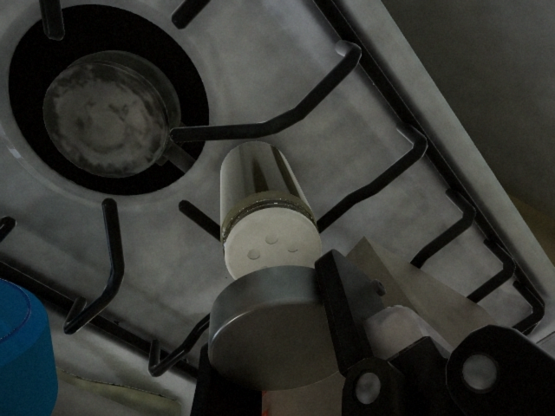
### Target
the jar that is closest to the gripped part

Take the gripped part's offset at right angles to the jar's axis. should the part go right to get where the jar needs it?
yes
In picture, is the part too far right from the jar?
No
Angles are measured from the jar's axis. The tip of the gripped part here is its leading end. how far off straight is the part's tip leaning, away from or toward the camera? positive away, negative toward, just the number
-8°
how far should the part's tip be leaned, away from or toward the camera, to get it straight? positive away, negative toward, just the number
+8°
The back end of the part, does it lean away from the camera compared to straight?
Yes
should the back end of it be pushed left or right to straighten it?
right
